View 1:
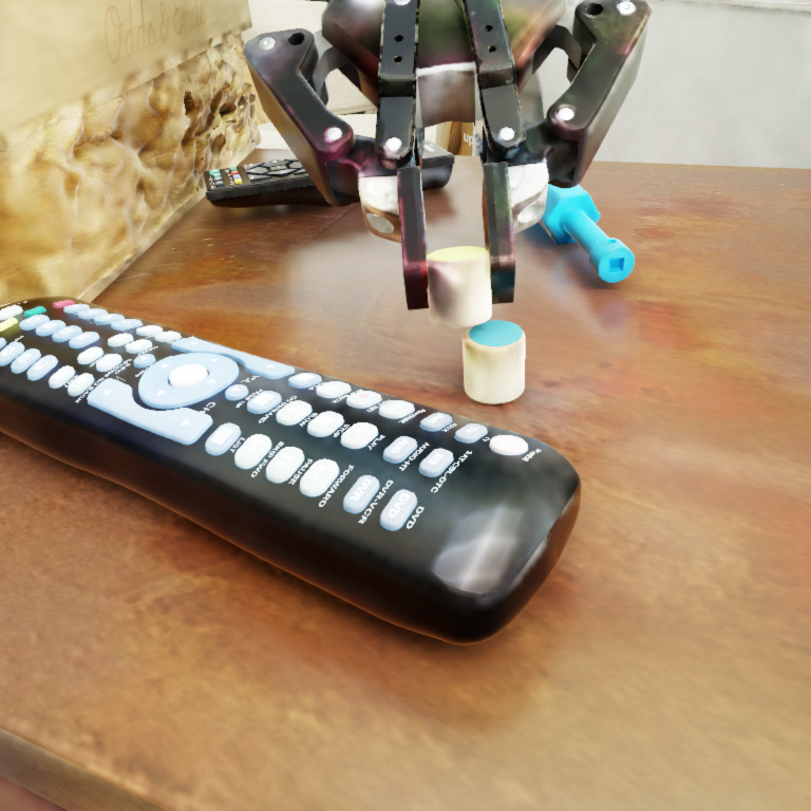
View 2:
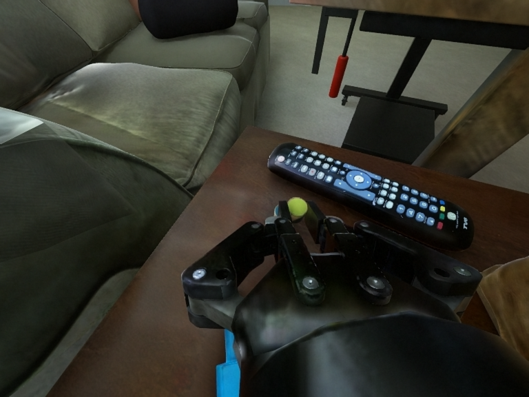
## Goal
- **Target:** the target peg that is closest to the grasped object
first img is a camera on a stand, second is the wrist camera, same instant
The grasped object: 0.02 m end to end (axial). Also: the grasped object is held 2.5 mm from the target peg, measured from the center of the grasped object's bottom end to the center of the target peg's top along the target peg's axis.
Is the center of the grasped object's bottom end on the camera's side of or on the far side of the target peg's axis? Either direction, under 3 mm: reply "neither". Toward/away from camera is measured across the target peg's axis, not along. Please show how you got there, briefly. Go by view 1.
View 1: bottom at (460, 318), target peg at (493, 333)
View 2: bottom at (293, 214), target peg at (283, 210)
Let g be the gap along the axis, d the offset away from view 1's camera, and s the offset to the right in view 1
s ≈ -9.3 mm
In view 1 it looks 4.8 mm out along the axis: 0.88 g + 0.47 d + 0.01 s = 4.8
In view 2 it looks -2.2 mm out along the axis: 0.53 g - 0.84 d - 0.14 s = -2.2
Solving: g = 2.5 mm, d = 5.7 mm
So: Far side
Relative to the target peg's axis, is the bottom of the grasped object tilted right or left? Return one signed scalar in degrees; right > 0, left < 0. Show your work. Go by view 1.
Bottom at (460, 318)
10 mm back along its center line: (458, 285)
If it were straight, that would be at (459, 287)
The difference has a component of 0.7 px left
At about 3.47 px/mm, that's 0.7 / 3.47 = 0.2 mm
Its upper end leans asin(0.2 / 10) = 1° that way, so its bottom points right
So: 1
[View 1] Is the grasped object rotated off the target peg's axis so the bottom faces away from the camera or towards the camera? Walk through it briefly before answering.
Bottom at (460, 318)
10 mm back along its center line: (458, 285)
If it were straight, that would be at (459, 287)
The difference has a component of 2.0 px away from the camera
At about 1.43 px/mm, that's 2.0 / 1.43 = 1.4 mm
Its upper end leans asin(1.4 / 10) = 8° that way, so its bottom points towards the camera
So: Towards
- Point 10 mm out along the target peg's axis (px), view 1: (492, 302)
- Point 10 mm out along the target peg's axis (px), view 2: (284, 204)
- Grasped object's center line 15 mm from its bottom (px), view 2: (296, 208)
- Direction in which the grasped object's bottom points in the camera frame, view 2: [-0.02, 0.45, 0.89]
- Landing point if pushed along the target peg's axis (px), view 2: (293, 215)
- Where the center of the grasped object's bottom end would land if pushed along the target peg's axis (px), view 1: (461, 325)
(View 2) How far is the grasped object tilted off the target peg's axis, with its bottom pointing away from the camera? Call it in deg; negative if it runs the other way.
8
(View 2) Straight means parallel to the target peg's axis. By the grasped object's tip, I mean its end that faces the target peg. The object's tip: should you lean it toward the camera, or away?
toward
